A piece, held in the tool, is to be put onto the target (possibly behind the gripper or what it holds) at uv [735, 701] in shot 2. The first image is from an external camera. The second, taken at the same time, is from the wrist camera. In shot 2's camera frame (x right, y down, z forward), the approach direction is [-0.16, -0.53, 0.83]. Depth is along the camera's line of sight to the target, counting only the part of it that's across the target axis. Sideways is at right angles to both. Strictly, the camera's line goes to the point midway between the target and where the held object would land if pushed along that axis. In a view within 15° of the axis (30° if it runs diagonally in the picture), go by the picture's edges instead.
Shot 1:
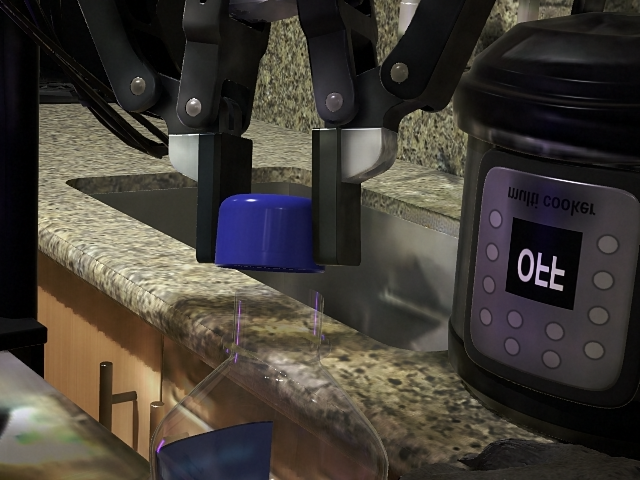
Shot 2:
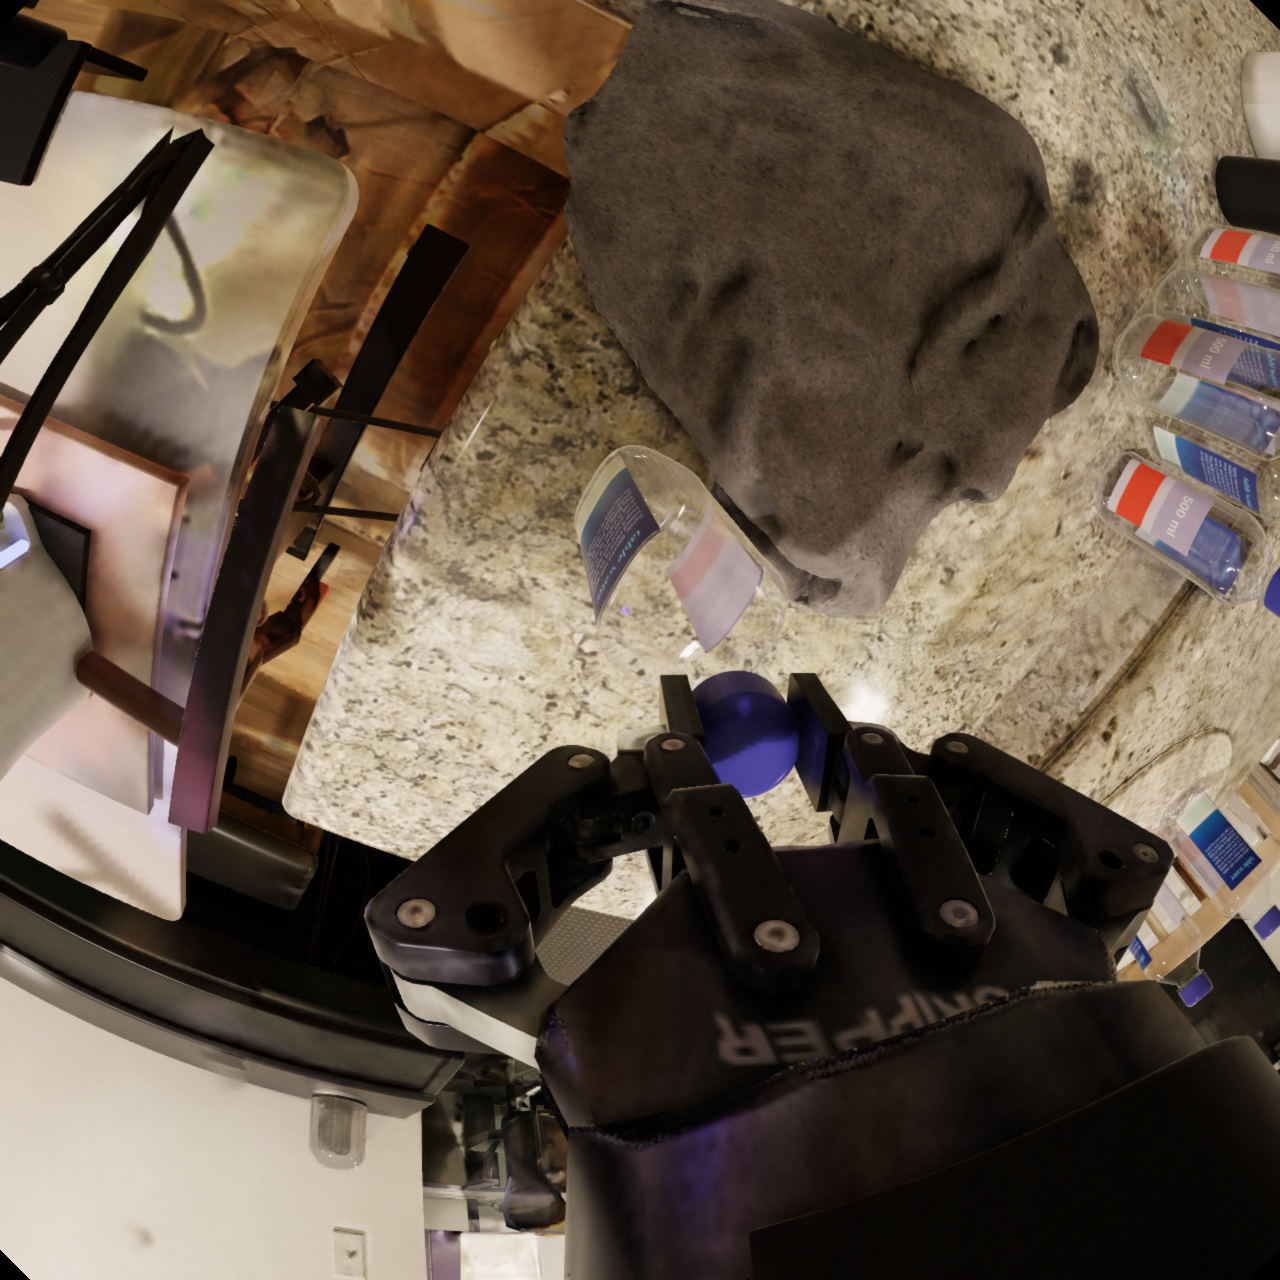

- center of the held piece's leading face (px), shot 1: (269, 269)
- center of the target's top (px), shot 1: (279, 295)
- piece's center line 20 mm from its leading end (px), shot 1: (274, 199)
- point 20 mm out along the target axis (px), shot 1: (283, 227)
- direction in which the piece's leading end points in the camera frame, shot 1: [-0.05, 1.00, -0.07]
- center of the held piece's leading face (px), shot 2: (733, 722)
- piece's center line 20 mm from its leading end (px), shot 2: (747, 753)
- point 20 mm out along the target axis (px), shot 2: (756, 746)
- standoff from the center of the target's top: 7.6 mm
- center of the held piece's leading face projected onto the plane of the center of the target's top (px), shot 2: (725, 705)
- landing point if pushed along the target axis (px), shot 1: (268, 295)
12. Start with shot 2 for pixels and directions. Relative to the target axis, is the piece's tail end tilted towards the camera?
yes
